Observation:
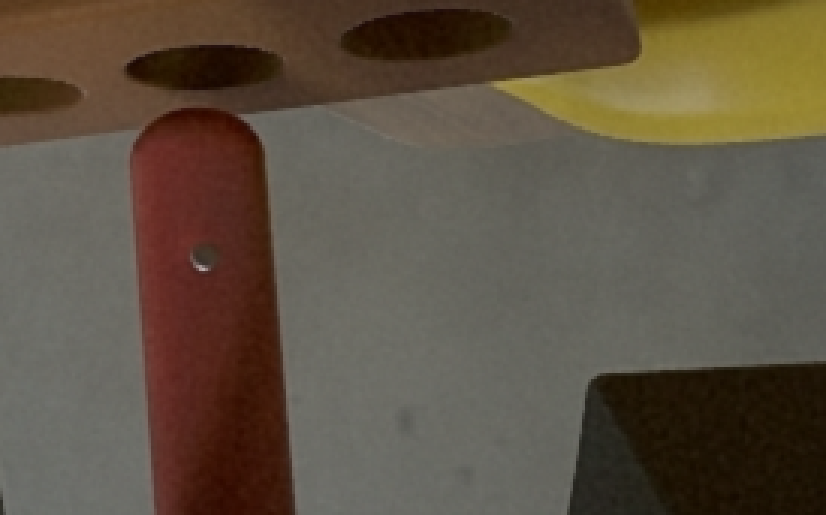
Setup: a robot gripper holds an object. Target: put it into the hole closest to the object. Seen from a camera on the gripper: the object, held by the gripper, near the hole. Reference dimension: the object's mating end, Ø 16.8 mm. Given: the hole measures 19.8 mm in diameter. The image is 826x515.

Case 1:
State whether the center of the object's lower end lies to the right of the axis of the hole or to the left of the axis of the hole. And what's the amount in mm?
2 mm left

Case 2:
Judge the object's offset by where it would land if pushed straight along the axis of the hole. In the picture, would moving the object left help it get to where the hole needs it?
No

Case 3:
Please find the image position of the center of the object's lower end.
(193, 112)

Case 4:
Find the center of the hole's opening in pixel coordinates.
(204, 68)

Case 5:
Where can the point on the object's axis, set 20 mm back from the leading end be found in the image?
(206, 281)

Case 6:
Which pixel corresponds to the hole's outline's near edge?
(203, 45)

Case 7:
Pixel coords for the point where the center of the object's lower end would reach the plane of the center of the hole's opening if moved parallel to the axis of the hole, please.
(191, 72)

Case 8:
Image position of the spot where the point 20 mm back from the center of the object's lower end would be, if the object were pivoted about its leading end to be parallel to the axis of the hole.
(204, 282)
